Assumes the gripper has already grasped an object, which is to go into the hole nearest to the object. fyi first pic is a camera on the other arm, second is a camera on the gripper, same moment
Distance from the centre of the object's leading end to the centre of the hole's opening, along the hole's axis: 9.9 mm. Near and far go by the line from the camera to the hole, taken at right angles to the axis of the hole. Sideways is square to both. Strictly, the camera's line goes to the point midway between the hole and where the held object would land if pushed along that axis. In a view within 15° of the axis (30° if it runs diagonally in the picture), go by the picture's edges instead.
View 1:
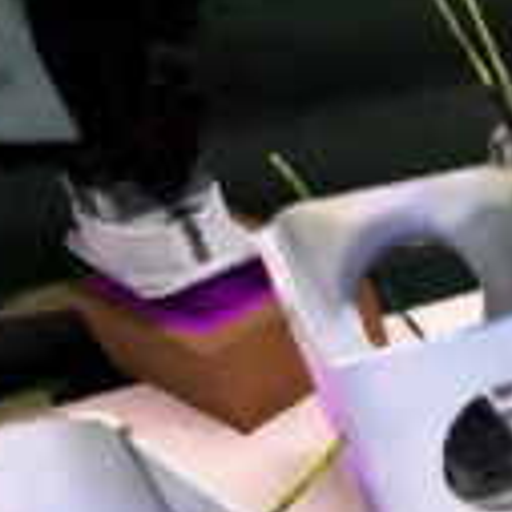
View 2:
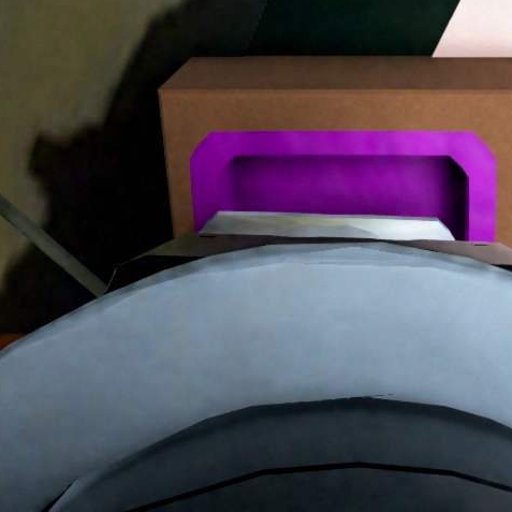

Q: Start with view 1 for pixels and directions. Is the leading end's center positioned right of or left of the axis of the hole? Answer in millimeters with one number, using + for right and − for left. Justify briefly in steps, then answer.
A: Leading end at (169, 250), hole at (209, 273)
Gap along the axis ≈ 9.9 mm
Pushed straight in, it lands at (184, 280)
Its miss has a component of 25.3 px left
Scale that way ≈ 2.9 px/mm
Offset = 25.3 / 2.9 = 8.7 mm
Answer: -8.7

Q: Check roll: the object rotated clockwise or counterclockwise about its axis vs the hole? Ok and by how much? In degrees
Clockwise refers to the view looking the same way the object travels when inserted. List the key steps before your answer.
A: Across its leading end, its midline runs from (106, 276) to (228, 226)
Matched to the hole, that would run from (109, 277) to (225, 224)
So it's rolled about 4° clockwise
Answer: Clockwise, 4°

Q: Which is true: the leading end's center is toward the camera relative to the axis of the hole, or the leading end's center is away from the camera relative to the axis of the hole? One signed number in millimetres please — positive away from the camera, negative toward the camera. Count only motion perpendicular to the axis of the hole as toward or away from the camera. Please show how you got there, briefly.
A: View 1: leading end at (169, 250), hole at (209, 273)
View 2: leading end at (325, 318), hole at (345, 263)
Let g be the gap along the axis, d the offset away from view 1's camera, and s the offset to the right in view 1
s ≈ -8.7 mm
In view 1 it looks 9.0 mm out along the axis: 0.92 g + 0.38 d = 9.0
In view 2 it looks -2.0 mm across the axis (right is positive): -0.97 d + 0.26 s = -2.0
Solving: g = 9.9 mm, d = -0.3 mm
Answer: -0.3

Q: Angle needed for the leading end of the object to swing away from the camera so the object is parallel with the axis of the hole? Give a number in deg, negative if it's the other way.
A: -3

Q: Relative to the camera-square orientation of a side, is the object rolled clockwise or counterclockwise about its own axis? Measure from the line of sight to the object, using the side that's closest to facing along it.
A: Counterclockwise

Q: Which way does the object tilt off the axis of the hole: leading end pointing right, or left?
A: Left

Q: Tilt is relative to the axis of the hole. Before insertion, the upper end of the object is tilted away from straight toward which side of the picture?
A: Right
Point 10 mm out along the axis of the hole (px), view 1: (194, 243)
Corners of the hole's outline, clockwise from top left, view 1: (106, 281), (217, 228), (309, 266), (199, 326)
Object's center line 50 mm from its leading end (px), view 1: (86, 64)
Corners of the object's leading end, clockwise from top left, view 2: (197, 207), (457, 215), (441, 418), (202, 415)
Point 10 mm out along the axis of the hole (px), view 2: (341, 284)
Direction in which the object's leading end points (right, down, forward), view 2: [-0.07, -0.36, 0.93]
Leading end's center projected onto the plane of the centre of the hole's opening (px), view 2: (330, 296)

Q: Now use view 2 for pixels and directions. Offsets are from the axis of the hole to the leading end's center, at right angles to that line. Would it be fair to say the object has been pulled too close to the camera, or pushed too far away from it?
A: pushed

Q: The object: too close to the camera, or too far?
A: Too far
